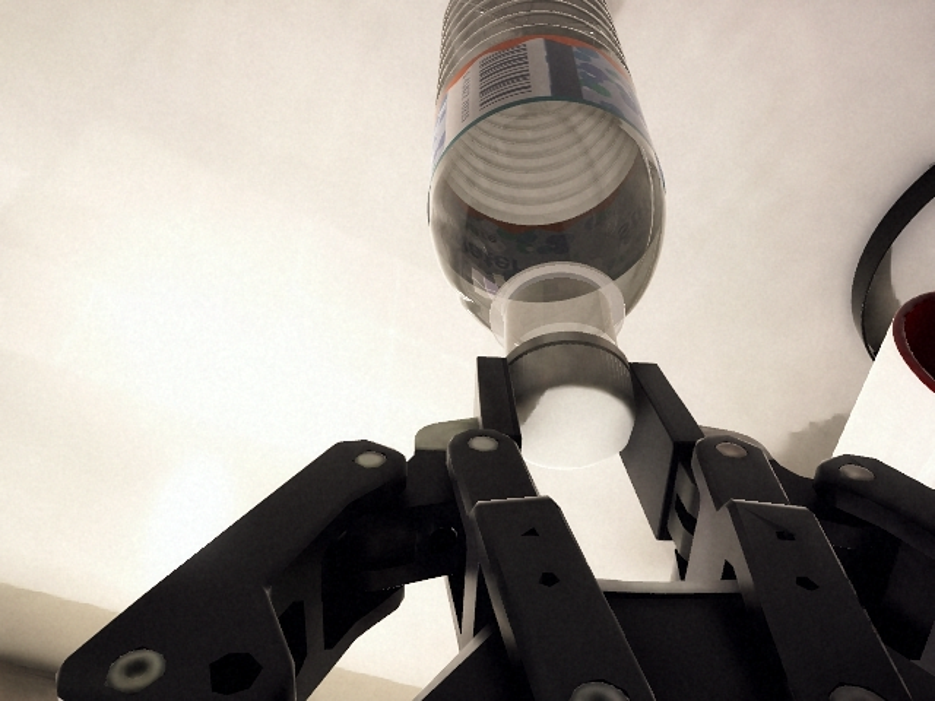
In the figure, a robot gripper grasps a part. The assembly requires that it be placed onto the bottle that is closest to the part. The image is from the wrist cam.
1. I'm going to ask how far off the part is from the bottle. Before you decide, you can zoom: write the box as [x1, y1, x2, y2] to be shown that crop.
[410, 230, 650, 470]
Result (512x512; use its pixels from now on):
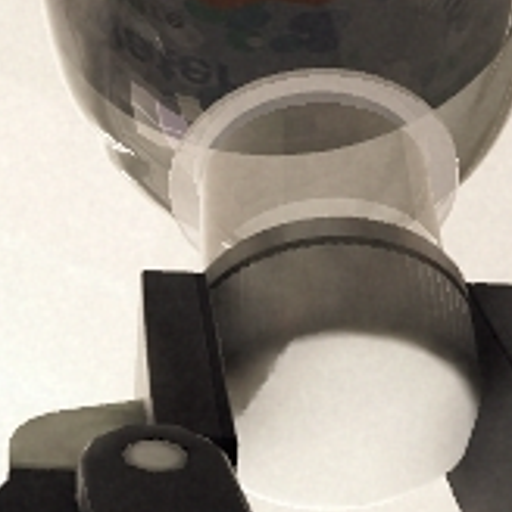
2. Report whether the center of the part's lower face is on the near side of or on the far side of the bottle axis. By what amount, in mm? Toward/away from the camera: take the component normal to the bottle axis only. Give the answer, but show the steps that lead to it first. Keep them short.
Leading end at [326, 320], bottle at [313, 192]
Gap along the axis ≈ 15.0 mm
Pushed straight on, it lands at [316, 224]
Its miss has a component of 32.2 px to the far side
Scale that way ≈ 6.52 px/mm
Offset = 32.2 / 6.52 = 4.9 mm
Answer: 4.9 mm to the far side
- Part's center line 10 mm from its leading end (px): [334, 390]
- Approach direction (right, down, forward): [0.01, -0.70, 0.72]
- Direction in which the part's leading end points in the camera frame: [0.02, -0.69, 0.72]
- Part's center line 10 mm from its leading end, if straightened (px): [334, 390]
